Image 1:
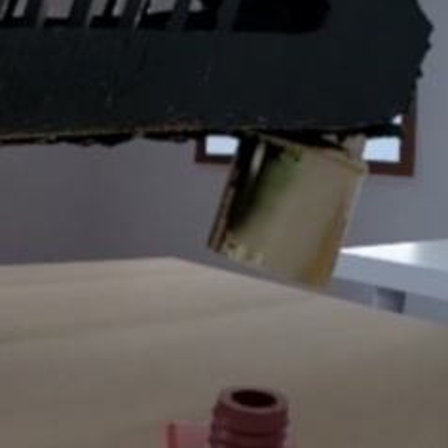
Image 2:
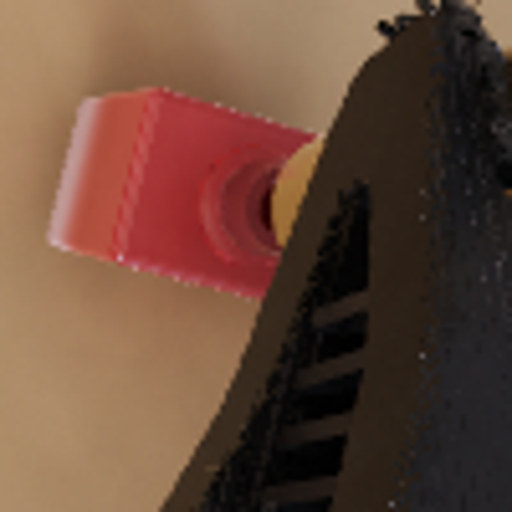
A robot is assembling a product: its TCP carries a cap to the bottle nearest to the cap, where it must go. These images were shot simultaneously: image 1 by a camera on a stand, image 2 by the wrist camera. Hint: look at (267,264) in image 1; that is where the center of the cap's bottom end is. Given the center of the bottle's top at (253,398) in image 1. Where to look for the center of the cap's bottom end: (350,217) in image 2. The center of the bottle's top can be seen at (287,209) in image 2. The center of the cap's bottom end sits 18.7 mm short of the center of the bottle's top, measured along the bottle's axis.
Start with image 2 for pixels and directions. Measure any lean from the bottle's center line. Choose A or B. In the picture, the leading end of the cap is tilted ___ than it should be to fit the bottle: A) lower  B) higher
A

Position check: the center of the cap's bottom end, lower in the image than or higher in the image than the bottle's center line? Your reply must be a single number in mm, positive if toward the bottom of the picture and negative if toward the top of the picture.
0.3
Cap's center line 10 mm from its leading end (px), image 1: (291,191)
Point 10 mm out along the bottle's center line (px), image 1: (263,329)
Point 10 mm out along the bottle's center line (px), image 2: (320,212)
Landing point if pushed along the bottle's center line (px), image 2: (285,212)
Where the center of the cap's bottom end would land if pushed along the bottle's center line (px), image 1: (251,397)
